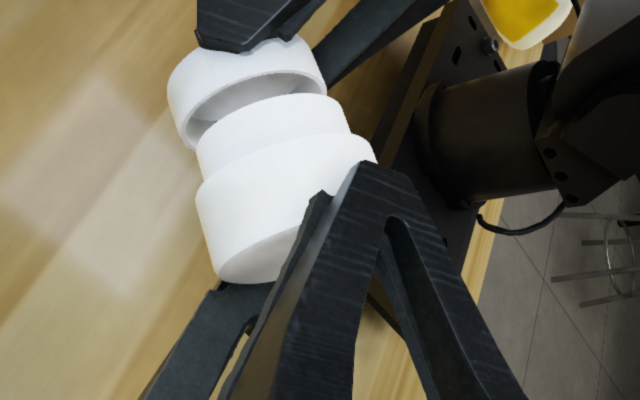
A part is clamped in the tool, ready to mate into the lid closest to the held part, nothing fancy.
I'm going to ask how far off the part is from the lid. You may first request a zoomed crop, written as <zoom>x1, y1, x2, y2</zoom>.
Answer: <zoom>110, 0, 420, 310</zoom>
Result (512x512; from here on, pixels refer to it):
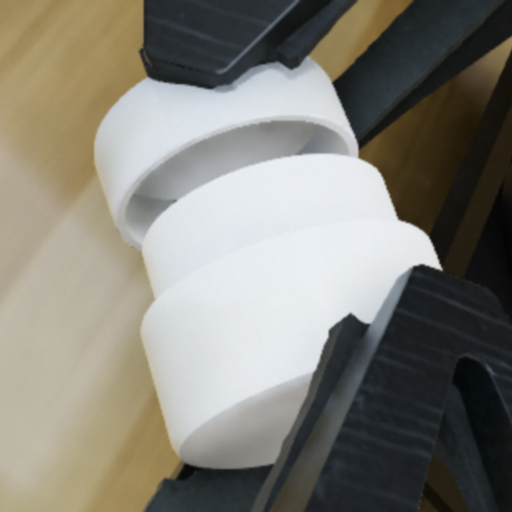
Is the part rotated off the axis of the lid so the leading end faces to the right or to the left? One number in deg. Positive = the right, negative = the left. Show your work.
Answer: Leading end at (265, 223)
10 mm back along its center line: (291, 300)
If it were straight, that would be at (294, 298)
The difference has a component of 3.6 px to the left
At about 8.92 px/mm, that's 3.6 / 8.92 = 0.4 mm
Its tail end leans asin(0.4 / 10) = 2° that way, so its leading end points to the right
Answer: 2
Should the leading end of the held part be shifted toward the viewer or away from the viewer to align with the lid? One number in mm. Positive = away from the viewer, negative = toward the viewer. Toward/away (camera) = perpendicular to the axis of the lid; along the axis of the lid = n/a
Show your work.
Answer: Leading end at (265, 223), lid at (239, 192)
Gap along the axis ≈ 12.7 mm
Pushed straight in, it lands at (231, 133)
Its miss has a component of 58.4 px toward the viewer
Scale that way ≈ 4.01 px/mm
Offset = 58.4 / 4.01 = 14.6 mm
Answer: 14.6
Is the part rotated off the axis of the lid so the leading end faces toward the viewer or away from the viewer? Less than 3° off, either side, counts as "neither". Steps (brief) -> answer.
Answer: Leading end at (265, 223)
10 mm back along its center line: (291, 300)
If it were straight, that would be at (294, 298)
The difference has a component of 0.9 px away from the viewer
At about 3.34 px/mm, that's 0.9 / 3.34 = 0.3 mm
Its tail end leans asin(0.3 / 10) = 2° that way, so its leading end points toward the viewer
Answer: neither
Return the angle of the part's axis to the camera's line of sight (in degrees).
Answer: 65°
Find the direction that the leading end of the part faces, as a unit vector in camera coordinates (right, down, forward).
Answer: [-0.31, -0.90, 0.31]
